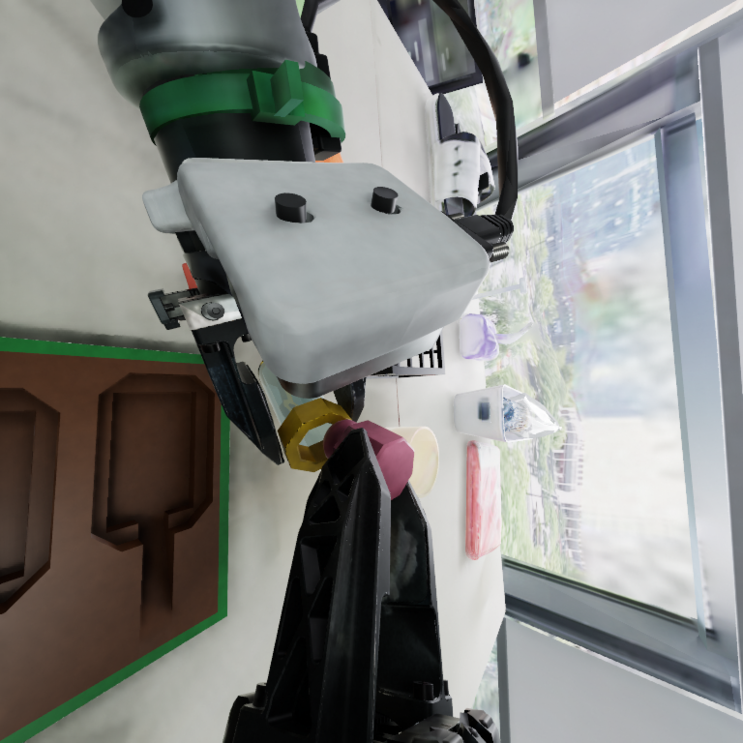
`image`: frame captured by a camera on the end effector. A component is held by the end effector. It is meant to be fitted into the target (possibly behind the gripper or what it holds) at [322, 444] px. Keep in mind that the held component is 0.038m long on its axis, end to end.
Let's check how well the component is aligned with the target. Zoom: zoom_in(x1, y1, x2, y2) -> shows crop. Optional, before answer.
zoom_in(260, 350, 460, 550)
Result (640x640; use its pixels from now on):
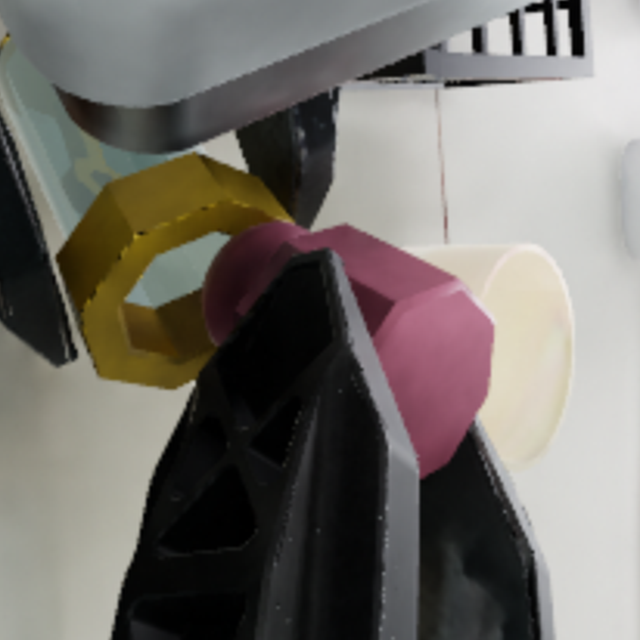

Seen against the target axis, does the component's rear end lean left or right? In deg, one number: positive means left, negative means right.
-15

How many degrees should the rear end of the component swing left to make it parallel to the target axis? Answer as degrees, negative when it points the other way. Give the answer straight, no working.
+15

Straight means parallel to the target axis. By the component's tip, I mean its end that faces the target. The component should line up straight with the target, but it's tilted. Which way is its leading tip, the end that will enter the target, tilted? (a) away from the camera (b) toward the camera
a

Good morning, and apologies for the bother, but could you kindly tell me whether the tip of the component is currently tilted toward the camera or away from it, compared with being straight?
Away

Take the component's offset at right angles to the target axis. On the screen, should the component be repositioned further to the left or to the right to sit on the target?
It should be repositioned further to the left.

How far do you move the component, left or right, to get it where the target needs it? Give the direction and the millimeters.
8.3 mm left

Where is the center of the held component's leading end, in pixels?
[251, 281]

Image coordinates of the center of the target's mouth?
[199, 300]

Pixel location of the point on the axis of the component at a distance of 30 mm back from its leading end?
[383, 364]

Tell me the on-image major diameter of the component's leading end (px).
131 px

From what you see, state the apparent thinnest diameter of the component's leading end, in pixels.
93 px

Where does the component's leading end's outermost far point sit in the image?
[277, 319]

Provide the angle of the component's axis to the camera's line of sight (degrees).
43°

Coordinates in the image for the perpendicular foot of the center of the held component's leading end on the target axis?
[206, 313]
